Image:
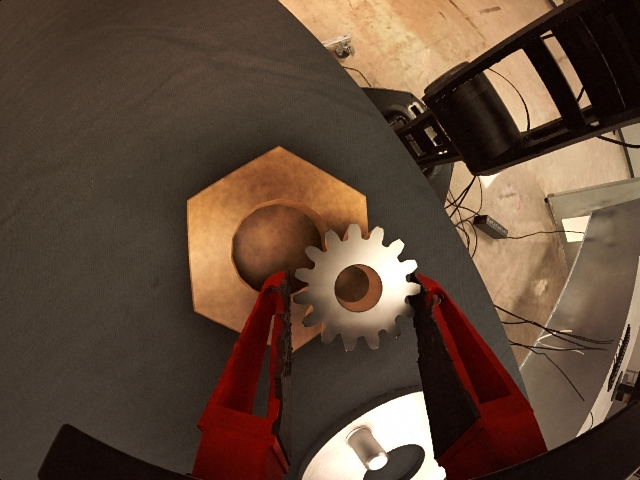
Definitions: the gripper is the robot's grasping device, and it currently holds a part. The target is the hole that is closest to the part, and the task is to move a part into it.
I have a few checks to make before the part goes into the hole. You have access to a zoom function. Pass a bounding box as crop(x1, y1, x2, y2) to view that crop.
crop(150, 140, 480, 470)
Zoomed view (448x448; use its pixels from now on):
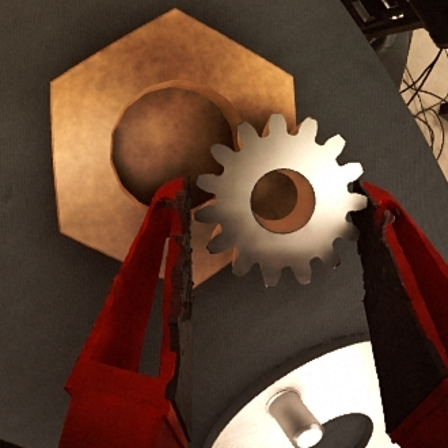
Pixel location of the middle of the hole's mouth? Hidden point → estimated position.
(181, 150)
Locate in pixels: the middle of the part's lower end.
(273, 195)
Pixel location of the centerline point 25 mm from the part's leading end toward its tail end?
(283, 201)
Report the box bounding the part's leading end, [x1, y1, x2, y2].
[203, 126, 340, 263]
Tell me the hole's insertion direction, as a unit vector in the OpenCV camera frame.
[-0.28, 0.02, 0.96]
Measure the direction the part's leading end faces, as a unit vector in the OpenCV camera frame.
[0.02, 0.11, 0.99]
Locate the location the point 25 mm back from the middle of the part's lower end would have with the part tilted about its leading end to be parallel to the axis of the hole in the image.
(312, 208)
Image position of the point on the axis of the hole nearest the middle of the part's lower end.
(185, 150)
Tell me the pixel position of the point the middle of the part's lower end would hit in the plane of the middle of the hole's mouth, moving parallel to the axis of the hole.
(263, 192)
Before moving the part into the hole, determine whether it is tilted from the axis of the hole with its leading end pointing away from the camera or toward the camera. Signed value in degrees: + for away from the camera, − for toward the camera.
17.9
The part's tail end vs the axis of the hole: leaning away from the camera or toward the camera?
Toward
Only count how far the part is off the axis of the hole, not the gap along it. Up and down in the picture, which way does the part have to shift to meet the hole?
Up
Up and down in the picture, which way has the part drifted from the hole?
Down
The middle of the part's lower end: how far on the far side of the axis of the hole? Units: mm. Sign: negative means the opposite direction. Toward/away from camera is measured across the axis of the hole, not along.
29.4
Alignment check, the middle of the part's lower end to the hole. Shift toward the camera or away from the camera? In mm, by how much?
Toward, 29.4 mm
